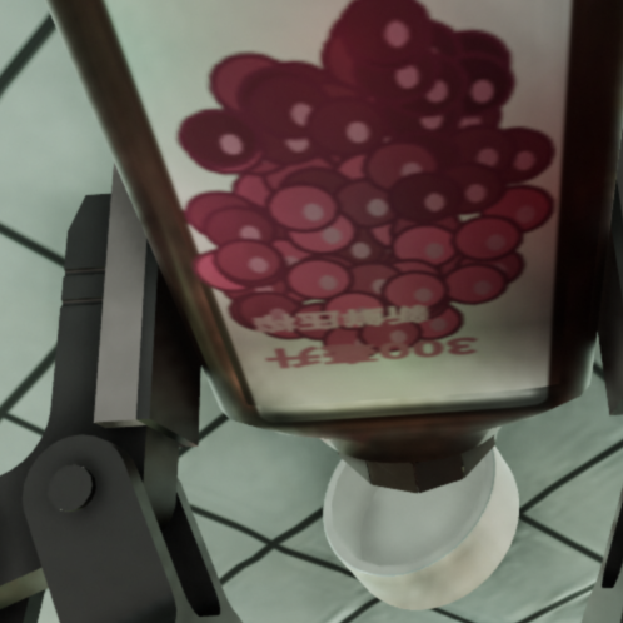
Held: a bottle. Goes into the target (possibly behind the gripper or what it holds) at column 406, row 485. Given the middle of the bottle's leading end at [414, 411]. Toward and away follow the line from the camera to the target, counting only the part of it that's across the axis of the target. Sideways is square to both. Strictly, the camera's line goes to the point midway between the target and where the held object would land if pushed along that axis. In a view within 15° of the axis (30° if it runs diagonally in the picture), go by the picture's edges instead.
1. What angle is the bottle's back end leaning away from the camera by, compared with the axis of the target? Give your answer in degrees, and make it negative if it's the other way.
-18

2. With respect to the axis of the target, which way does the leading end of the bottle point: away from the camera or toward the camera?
Away

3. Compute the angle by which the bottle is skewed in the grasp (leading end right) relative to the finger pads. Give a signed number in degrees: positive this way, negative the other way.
0

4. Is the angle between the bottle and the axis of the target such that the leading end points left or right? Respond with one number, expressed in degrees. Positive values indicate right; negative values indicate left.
-13

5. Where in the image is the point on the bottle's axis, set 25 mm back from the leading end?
[404, 333]

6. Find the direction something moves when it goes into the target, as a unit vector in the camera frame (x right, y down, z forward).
[0.41, 0.72, 0.56]

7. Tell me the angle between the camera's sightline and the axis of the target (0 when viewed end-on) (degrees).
41 deg

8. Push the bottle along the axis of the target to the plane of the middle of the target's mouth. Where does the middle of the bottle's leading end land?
[456, 469]
